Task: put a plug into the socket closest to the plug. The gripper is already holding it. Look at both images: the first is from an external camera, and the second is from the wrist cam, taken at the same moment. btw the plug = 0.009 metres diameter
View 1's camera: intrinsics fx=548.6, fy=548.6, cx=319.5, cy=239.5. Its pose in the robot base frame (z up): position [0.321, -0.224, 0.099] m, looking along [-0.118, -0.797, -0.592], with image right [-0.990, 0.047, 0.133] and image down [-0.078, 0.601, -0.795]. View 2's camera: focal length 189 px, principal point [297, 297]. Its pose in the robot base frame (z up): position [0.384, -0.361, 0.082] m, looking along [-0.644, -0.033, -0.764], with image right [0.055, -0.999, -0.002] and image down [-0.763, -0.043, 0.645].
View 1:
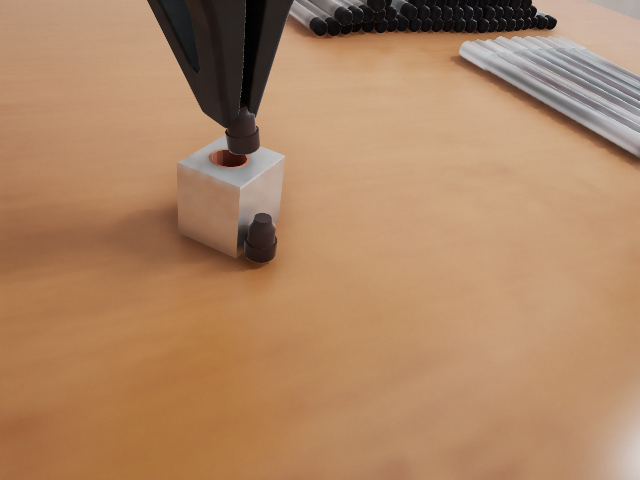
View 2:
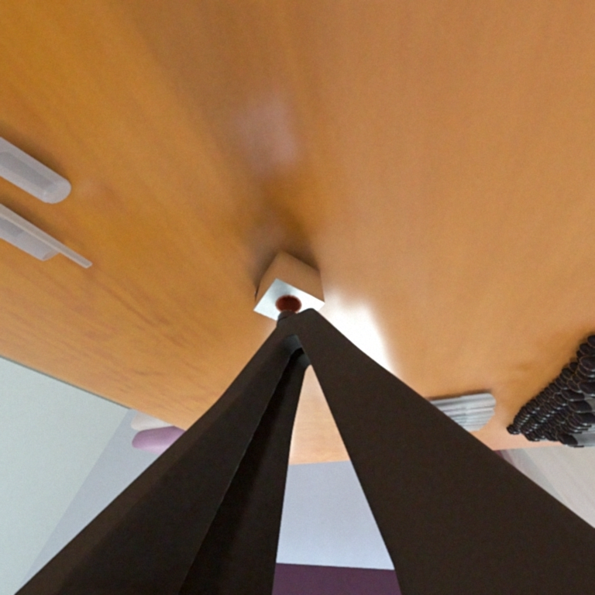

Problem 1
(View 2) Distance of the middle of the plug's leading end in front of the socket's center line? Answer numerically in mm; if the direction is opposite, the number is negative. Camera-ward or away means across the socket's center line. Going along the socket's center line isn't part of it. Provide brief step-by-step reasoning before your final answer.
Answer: View 2: leading end at [288, 317], socket at [288, 305]
View 1: leading end at [244, 149], socket at [229, 158]
Let g be the gap along the axis, d the offset away from view 2's camera, and s the offset to the right in view 2
s ≈ 0.0 mm
In view 2 it looks 5.2 mm out along the axis: 0.68 g + 0.74 d = 5.2
In view 1 it looks 4.0 mm across the axis (right is positive): 1.0 d + 0.08 s = 4.0
Solving: g = 3.3 mm, d = 4.0 mm
=> -4.0
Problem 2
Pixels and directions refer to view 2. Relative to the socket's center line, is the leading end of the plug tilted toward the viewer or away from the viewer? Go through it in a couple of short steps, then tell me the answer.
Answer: Leading end at [288, 317]
10 mm back along its center line: [286, 333]
If it were straight, that would be at [287, 336]
The difference has a component of 2.9 px toward the viewer
At about 1.68 px/mm, that's 2.9 / 1.68 = 1.7 mm
Its back end leans asin(1.7 / 10) = 10° that way, so its leading end points away from the viewer
=> Away
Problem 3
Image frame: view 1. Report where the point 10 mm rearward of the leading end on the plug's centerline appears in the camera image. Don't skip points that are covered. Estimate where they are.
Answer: [239, 115]
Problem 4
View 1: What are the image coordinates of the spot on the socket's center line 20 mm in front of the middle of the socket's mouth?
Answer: [232, 89]
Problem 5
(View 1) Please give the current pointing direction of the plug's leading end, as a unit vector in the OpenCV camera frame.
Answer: [0.04, 0.79, 0.61]
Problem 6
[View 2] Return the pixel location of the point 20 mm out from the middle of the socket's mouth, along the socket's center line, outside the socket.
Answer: [286, 345]
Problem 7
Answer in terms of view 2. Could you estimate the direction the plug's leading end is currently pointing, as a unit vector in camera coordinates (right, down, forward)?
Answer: [0.00, -0.51, 0.86]
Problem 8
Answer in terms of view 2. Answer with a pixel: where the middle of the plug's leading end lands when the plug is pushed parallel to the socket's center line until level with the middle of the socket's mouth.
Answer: [288, 311]
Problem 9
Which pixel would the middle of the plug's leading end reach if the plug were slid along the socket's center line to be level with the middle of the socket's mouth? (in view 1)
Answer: [243, 159]
